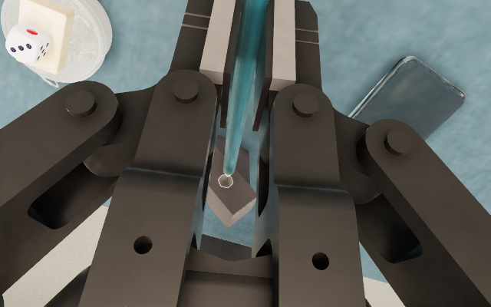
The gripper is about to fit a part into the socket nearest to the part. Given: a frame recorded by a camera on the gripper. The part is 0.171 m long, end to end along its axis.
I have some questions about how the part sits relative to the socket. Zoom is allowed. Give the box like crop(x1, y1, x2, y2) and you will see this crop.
crop(170, 110, 270, 210)
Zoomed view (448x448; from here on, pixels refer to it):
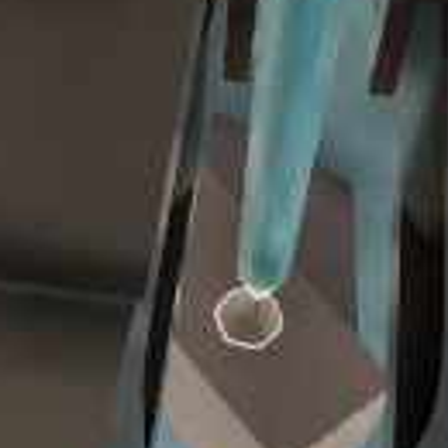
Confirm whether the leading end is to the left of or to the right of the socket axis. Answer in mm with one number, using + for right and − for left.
0.5
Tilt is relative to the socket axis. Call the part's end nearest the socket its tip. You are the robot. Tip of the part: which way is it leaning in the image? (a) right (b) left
a
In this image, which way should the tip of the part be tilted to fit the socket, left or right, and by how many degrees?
Left, 2 degrees
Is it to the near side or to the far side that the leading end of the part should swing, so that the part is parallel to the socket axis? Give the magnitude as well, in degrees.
near side, 9°
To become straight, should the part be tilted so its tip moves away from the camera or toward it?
It should be tilted so its tip moves toward the camera.
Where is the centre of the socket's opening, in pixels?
(249, 317)
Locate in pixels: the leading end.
(257, 301)
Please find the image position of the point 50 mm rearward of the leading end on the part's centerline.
(278, 172)
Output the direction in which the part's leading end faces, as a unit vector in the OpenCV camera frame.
[-0.10, 0.37, 0.92]
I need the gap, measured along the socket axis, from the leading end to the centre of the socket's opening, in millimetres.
5.8 mm
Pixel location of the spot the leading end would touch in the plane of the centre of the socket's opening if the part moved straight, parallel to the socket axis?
(252, 317)
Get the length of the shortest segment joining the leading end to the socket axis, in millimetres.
0.6 mm
